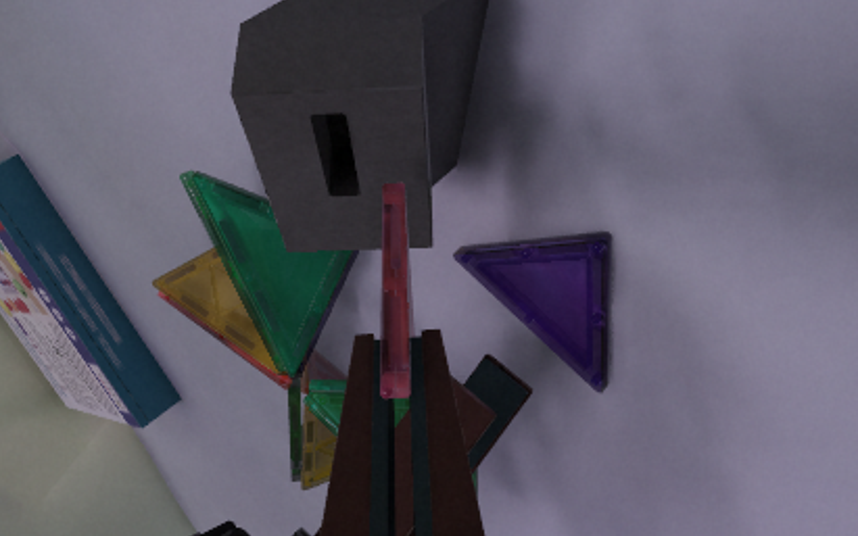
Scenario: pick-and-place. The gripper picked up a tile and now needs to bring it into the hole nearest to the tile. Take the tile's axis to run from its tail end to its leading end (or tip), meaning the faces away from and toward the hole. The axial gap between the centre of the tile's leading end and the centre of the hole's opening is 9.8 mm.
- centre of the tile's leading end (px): (393, 183)
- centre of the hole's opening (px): (336, 157)
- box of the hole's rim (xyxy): [309, 113, 361, 196]
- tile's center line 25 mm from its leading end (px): (398, 277)
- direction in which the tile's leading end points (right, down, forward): [-0.05, -0.97, 0.22]
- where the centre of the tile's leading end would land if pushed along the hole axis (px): (393, 152)
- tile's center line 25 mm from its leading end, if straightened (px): (393, 267)
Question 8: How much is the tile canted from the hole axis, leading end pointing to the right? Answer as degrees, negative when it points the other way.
-4
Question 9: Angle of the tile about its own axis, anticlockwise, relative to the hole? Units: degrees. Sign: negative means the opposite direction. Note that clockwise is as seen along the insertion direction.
-1
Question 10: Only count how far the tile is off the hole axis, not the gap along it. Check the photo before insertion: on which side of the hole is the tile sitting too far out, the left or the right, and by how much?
The right, 15 mm
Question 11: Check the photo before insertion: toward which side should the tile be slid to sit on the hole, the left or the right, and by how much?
The left, 15 mm
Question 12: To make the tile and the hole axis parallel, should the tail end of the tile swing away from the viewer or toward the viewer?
toward
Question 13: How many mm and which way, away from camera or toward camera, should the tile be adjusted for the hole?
3 mm away from the camera.
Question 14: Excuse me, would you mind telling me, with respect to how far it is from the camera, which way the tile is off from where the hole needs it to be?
Too near the camera
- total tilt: 22 degrees
